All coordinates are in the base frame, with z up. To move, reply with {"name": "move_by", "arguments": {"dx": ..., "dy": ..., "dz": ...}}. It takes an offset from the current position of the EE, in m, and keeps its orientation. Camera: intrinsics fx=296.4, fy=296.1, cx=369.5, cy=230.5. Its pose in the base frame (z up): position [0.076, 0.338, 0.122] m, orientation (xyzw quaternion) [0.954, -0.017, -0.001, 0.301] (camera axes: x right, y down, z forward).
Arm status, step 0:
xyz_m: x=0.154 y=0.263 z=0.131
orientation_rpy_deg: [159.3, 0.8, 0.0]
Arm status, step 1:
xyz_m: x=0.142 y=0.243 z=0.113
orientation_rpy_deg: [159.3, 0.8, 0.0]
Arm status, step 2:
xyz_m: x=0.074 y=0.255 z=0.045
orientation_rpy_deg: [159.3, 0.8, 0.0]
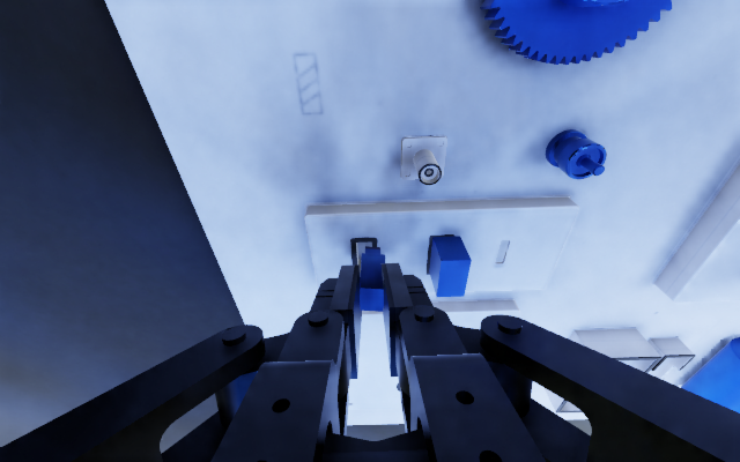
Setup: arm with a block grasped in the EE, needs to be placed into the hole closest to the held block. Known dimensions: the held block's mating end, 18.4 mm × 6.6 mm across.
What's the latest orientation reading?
[159.3, 0.8, 0.0]
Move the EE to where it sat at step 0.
{"name": "move_by", "arguments": {"dx": 0.080, "dy": 0.008, "dz": 0.086}}
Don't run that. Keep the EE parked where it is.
{"name": "move_by", "arguments": {"dx": 0.000, "dy": 0.000, "dz": 0.000}}
